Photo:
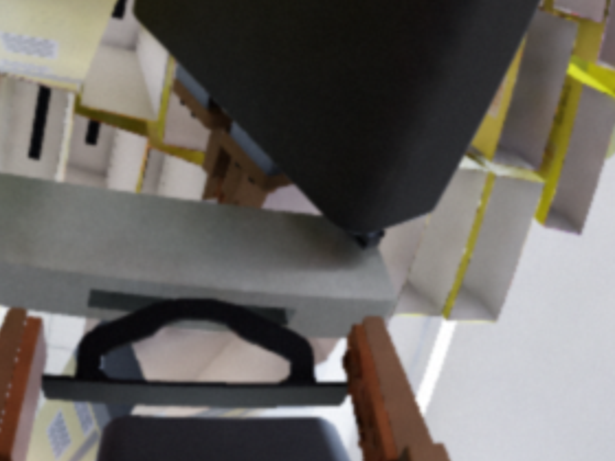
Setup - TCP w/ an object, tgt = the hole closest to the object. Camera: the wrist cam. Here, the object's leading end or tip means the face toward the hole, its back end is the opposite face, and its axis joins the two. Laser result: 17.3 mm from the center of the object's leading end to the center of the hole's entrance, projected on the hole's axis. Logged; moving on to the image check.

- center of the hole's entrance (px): (193, 309)
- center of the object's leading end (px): (196, 300)
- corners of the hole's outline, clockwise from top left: (90, 289), (296, 308), (288, 325), (86, 306)
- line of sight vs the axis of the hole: 50 degrees
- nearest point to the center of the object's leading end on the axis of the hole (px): (198, 361)
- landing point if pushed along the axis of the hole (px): (191, 246)
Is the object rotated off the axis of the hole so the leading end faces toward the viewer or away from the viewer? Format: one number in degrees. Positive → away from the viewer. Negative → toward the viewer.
-7
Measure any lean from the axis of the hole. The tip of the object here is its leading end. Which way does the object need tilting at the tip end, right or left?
Left
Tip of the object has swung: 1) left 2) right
2
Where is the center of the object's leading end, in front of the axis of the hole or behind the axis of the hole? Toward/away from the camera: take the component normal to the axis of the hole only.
in front
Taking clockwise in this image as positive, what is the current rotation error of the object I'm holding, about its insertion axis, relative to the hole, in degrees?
-11°
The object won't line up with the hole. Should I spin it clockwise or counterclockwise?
Spin it 11° clockwise.
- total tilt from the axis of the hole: 8 degrees
